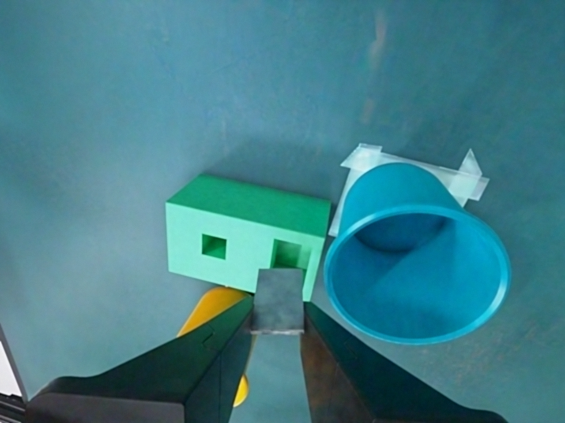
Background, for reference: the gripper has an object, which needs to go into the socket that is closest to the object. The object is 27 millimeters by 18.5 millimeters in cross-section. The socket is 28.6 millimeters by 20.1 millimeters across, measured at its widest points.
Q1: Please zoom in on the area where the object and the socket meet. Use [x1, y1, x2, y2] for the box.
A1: [210, 190, 420, 400]
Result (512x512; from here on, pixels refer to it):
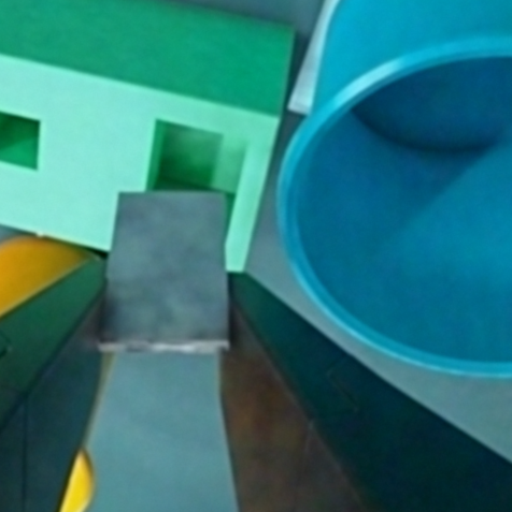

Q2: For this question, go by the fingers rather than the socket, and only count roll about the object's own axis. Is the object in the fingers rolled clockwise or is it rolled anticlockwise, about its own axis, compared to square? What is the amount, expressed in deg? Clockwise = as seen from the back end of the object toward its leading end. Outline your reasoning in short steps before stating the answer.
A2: Across its leading end, its midline runs from (122, 243) to (223, 245)
Square in the fingers, that would run from (122, 240) to (223, 248)
So it's rolled about 5° anticlockwise
Final answer: anticlockwise, 5°

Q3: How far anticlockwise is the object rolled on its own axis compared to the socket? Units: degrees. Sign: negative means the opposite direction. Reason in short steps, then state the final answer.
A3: Across its leading end, its midline runs from (122, 243) to (223, 245)
Matched to the socket, that would run from (122, 238) to (223, 250)
So it's rolled about 8° anticlockwise
Final answer: 8

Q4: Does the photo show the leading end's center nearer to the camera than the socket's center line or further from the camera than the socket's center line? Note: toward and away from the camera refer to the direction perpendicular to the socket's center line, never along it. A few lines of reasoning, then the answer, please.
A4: Leading end at (172, 244), socket at (192, 182)
Gap along the axis ≈ 25.7 mm
Pushed straight in, it lands at (197, 163)
Its miss has a component of 20.3 px nearer to the camera
Scale that way ≈ 3.75 px/mm
Offset = 20.3 / 3.75 = 5.4 mm
Final answer: nearer

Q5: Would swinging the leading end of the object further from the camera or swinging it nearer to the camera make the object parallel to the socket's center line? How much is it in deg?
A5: further, 4°

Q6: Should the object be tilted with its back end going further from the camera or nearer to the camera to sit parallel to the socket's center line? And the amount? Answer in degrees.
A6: nearer, 4°

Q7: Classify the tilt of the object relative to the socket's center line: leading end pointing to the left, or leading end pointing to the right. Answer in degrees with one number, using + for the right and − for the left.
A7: -11

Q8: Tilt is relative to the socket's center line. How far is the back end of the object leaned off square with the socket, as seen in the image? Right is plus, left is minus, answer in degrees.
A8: 11°

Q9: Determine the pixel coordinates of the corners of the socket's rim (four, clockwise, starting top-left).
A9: (155, 117), (249, 139), (226, 243), (139, 222)

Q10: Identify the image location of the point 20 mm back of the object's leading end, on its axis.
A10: (167, 339)

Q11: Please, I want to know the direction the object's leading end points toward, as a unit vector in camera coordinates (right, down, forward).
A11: [0.04, -0.56, 0.83]
